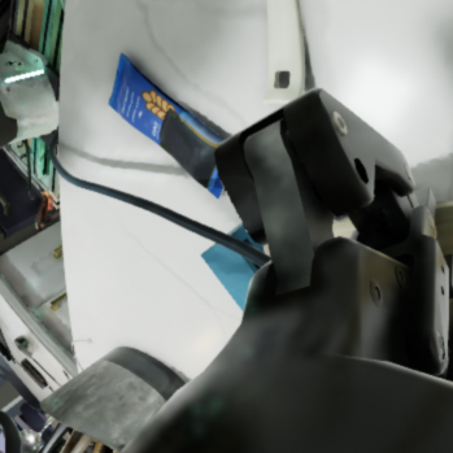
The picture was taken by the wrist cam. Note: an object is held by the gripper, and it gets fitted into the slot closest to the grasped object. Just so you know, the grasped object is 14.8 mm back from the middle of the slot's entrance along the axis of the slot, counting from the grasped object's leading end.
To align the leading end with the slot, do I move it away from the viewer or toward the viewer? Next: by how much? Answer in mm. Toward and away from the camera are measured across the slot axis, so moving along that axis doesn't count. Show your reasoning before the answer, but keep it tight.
Leading end at (269, 251), slot at (255, 258)
Gap along the axis ≈ 14.8 mm
Pushed straight in, it lands at (255, 259)
Its miss has a component of 0.5 px toward the viewer
Scale that way ≈ 1.1 px/mm
Offset = 0.5 / 1.1 = 0.5 mm
=> 0.5 mm away
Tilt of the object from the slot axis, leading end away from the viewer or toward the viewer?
away
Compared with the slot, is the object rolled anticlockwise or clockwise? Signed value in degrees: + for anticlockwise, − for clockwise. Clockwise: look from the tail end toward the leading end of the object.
-3
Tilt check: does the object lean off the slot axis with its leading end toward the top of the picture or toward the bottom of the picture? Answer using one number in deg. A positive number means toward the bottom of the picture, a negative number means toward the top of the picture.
-13
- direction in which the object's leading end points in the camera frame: [-0.53, 0.13, 0.84]
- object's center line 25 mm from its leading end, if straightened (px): (295, 237)
